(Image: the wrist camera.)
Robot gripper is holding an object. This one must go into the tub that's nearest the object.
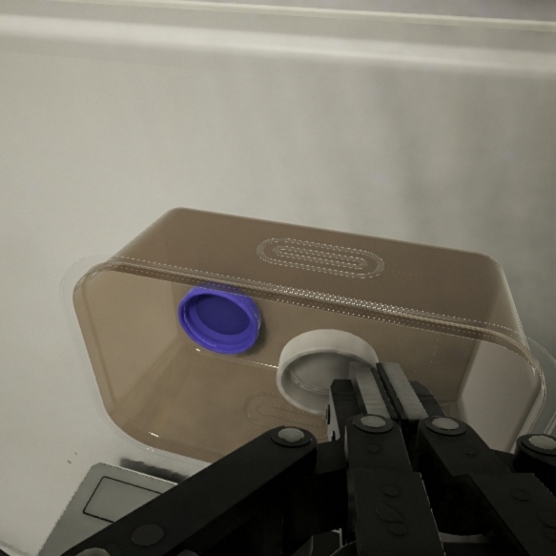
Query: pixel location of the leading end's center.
(328, 363)
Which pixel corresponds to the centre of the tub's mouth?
(281, 408)
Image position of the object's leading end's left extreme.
(280, 353)
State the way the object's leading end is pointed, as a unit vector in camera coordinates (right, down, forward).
[0.14, -0.67, 0.73]
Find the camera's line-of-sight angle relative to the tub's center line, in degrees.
53
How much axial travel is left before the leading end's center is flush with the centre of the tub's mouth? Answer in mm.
7.9 mm
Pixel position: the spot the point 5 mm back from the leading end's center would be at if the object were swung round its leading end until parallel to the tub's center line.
(325, 374)
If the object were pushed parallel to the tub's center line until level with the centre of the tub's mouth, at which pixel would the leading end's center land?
(333, 345)
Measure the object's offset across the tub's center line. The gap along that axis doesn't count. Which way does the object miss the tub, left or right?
right
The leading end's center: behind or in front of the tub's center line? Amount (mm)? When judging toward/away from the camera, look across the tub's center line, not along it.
40.0 mm in front
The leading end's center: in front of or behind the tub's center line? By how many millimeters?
40.0 mm in front
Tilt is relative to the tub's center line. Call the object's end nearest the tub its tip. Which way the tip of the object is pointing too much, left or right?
It points too much to the left.
